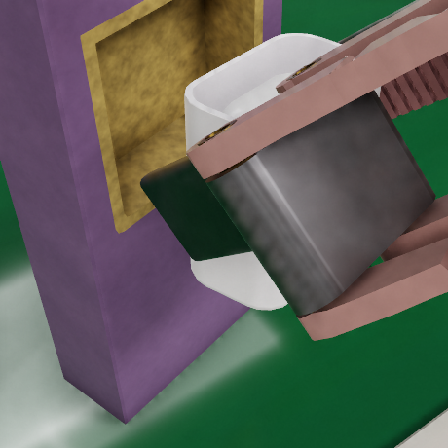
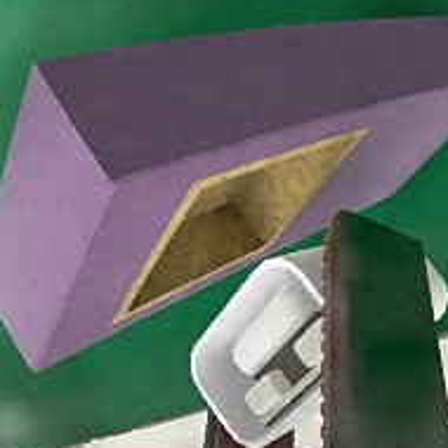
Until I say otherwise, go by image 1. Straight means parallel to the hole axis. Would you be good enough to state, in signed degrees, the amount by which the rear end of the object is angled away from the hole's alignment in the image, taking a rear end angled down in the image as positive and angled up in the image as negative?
-7°
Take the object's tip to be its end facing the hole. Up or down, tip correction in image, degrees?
Up 7°
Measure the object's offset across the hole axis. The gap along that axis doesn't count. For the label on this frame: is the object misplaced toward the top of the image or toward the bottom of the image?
Bottom
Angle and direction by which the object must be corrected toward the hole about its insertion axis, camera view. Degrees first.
9° counterclockwise
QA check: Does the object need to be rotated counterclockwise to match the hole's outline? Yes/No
Yes
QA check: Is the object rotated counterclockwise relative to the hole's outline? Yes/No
No
